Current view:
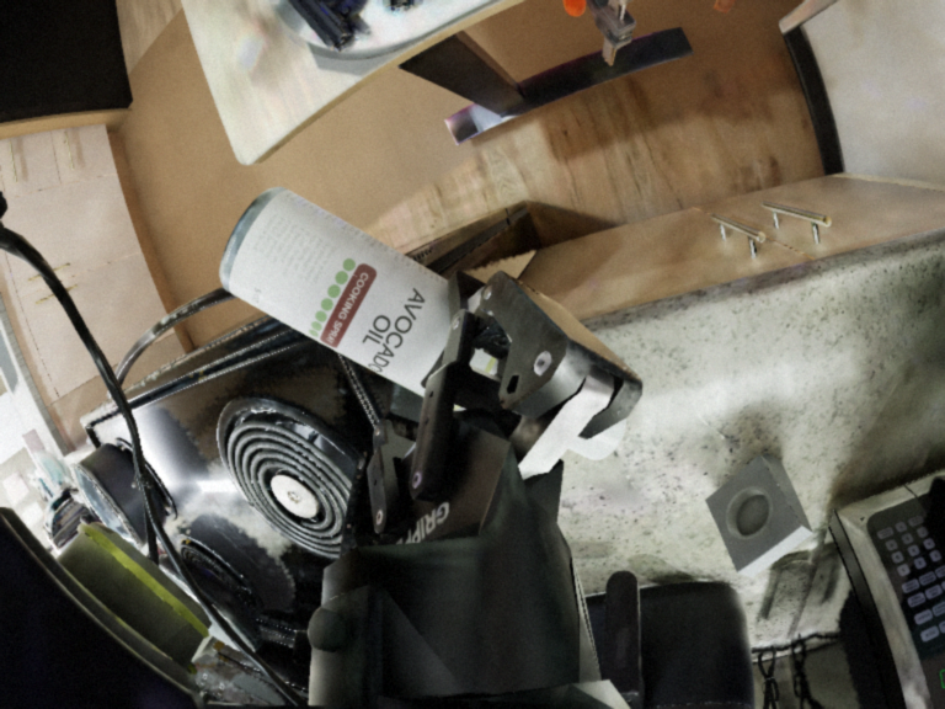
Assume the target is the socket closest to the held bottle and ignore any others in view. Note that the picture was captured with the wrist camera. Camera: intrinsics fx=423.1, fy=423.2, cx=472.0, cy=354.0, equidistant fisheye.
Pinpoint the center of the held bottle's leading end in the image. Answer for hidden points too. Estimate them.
(605, 433)
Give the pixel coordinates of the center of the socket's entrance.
(748, 512)
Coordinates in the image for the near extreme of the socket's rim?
(765, 522)
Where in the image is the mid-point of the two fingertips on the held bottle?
(438, 326)
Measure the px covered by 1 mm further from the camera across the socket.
1.0
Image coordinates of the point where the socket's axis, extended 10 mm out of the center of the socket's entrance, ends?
(743, 509)
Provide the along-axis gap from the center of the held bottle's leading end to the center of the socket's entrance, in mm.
161
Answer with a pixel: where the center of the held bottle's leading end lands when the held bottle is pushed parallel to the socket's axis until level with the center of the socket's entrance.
(735, 505)
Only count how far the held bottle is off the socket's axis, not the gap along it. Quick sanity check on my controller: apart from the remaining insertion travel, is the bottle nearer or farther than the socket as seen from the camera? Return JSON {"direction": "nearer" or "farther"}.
{"direction": "farther"}
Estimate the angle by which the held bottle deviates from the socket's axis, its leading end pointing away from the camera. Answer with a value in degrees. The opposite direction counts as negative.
0
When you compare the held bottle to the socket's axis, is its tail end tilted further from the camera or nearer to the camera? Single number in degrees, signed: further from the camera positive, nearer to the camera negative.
0
